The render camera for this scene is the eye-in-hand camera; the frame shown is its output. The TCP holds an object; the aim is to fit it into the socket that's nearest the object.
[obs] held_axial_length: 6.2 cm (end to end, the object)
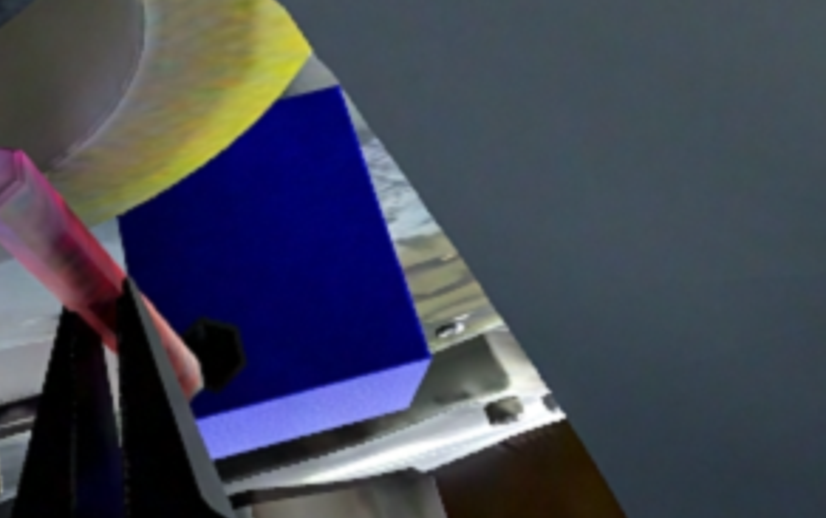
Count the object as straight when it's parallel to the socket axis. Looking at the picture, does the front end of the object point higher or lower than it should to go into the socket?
lower
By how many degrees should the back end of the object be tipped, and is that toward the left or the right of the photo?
9°, toward the right.
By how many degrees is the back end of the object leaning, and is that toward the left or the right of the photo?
9°, toward the left.
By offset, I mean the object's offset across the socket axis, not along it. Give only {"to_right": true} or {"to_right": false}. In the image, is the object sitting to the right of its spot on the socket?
{"to_right": false}
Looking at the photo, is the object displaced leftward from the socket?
Yes
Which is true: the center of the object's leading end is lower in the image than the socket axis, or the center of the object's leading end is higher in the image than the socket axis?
Lower
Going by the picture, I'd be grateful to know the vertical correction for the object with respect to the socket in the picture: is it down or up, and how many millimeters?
Up, 4.0 mm
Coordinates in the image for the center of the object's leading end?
[181, 381]
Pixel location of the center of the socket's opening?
[209, 354]
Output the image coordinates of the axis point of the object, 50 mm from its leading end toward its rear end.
[42, 232]
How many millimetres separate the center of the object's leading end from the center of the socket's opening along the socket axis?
Can't tell exactly from nearly end-on: about 0 to 8 mm. A side view would settle it.
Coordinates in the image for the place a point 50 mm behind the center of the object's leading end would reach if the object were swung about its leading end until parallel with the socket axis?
[116, 284]
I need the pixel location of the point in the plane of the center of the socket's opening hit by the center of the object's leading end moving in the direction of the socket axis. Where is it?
[183, 384]
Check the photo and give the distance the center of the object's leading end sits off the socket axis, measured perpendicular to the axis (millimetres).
5.4 mm
